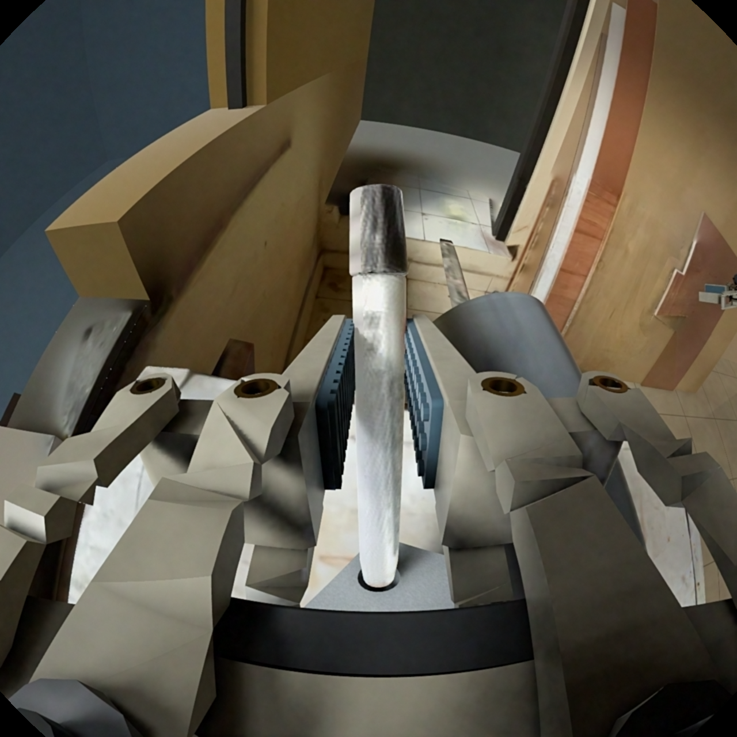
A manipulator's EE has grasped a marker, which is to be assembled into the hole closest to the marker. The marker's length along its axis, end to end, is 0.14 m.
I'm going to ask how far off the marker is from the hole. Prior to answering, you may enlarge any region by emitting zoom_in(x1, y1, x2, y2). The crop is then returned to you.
zoom_in(300, 470, 450, 620)
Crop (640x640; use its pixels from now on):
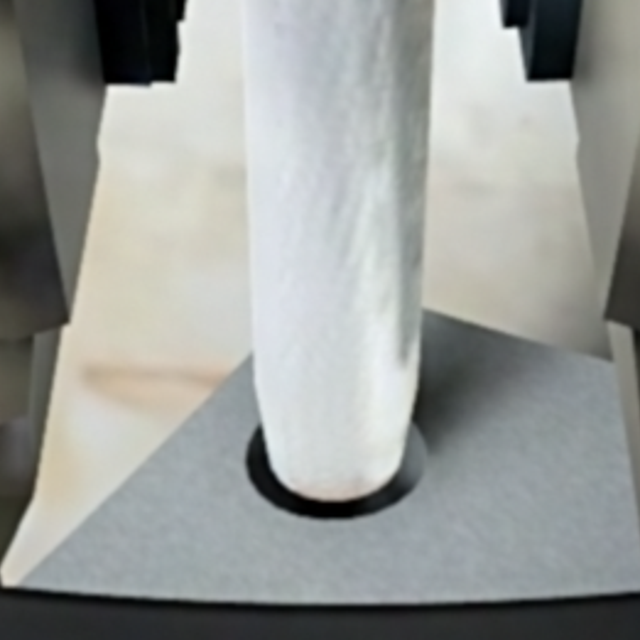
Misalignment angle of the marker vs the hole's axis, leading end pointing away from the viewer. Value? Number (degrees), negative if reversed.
1
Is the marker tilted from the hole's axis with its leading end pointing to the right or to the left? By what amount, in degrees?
1° left
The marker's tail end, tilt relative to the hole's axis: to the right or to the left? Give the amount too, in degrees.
1° right
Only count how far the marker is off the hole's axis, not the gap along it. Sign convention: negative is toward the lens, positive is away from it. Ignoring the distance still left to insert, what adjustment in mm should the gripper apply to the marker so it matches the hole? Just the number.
1.9
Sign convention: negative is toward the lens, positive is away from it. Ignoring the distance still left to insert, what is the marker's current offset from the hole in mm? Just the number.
-1.9
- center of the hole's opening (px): [333, 452]
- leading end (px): [333, 457]
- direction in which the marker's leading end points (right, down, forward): [0.01, 0.98, 0.21]
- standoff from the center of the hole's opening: 1.4 mm
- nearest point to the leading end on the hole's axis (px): [333, 443]
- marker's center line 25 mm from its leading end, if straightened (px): [329, 268]
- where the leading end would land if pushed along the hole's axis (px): [333, 466]
